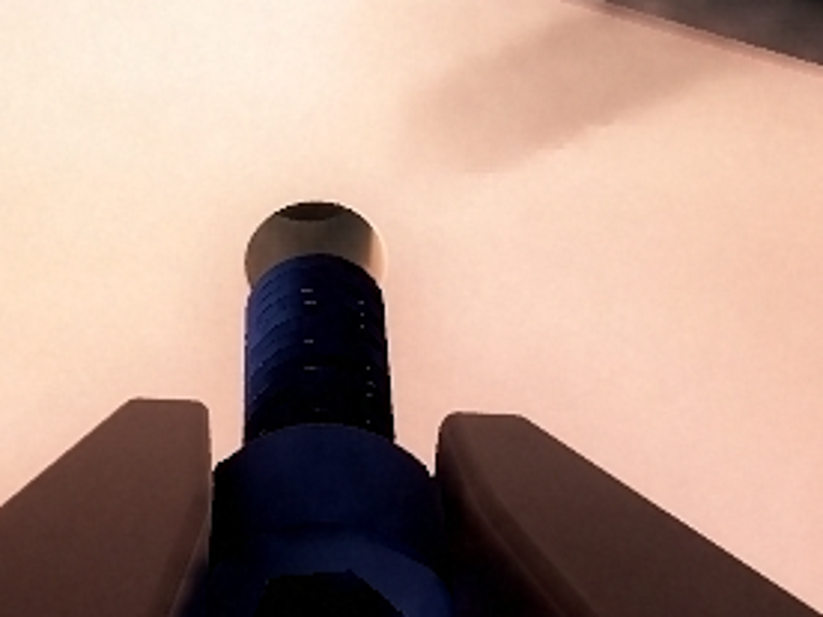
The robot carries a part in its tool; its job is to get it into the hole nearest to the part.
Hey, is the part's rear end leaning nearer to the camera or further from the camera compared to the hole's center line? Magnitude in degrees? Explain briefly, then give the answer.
If it were straight, the part would be seen about 31° from end-on
It's seen about 32° from end-on
Its rear end leans 32 - 31 = 1° further from the camera, so its leading end points nearer to the camera
So: 1 degree further
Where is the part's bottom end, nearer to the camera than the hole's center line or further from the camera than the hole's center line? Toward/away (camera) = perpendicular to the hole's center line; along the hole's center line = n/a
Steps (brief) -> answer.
Leading end at [314, 307], hole at [315, 263]
Gap along the axis ≈ 14.6 mm
Pushed straight in, it lands at [308, 190]
Its miss has a component of 73.3 px nearer to the camera
Scale that way ≈ 13.5 px/mm
Offset = 73.3 / 13.5 = 5.4 mm
So: nearer
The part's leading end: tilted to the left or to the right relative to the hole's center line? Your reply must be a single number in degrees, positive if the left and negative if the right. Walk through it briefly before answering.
Leading end at [314, 307]
20 mm back along its center line: [321, 519]
If it were straight, that would be at [326, 512]
The difference has a component of 5.6 px to the left
At about 19.97 px/mm, that's 5.6 / 19.97 = 0.3 mm
Its rear end leans asin(0.3 / 20) = 1° that way, so its leading end points to the right
So: -1
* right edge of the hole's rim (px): [384, 260]
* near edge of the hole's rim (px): [311, 202]
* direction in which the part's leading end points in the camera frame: [0.03, -0.46, 0.89]
